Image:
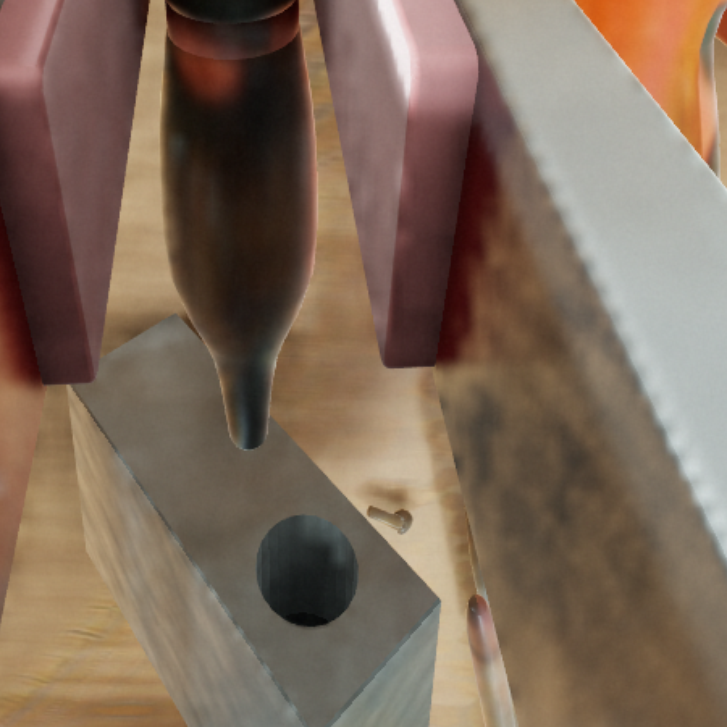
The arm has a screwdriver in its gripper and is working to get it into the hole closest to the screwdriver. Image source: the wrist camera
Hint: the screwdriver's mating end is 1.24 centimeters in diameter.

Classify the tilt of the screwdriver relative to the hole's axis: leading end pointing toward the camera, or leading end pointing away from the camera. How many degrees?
Away, 2 deg

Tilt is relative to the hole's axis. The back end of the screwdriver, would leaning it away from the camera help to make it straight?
Yes

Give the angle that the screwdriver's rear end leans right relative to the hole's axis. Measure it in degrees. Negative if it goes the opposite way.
-1

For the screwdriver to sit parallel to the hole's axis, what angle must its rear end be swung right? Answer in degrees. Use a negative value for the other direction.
1

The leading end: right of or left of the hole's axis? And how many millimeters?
Left, 8 mm

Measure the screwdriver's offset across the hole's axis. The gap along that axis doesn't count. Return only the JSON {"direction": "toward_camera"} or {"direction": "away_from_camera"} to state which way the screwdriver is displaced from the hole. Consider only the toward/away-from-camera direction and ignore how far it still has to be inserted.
{"direction": "toward_camera"}

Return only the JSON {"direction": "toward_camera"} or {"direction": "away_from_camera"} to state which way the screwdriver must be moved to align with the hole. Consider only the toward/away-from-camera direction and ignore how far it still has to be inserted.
{"direction": "away_from_camera"}

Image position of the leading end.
[248, 437]

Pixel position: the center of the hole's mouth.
[306, 567]

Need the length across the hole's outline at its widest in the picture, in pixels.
114 px

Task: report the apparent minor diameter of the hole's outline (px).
102 px

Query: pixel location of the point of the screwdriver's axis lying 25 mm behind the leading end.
[243, 281]

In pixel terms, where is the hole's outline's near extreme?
[308, 627]

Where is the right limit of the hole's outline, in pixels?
[358, 568]

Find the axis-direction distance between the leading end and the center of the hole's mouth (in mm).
29 mm

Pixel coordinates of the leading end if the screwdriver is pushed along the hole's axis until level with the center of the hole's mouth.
[251, 592]
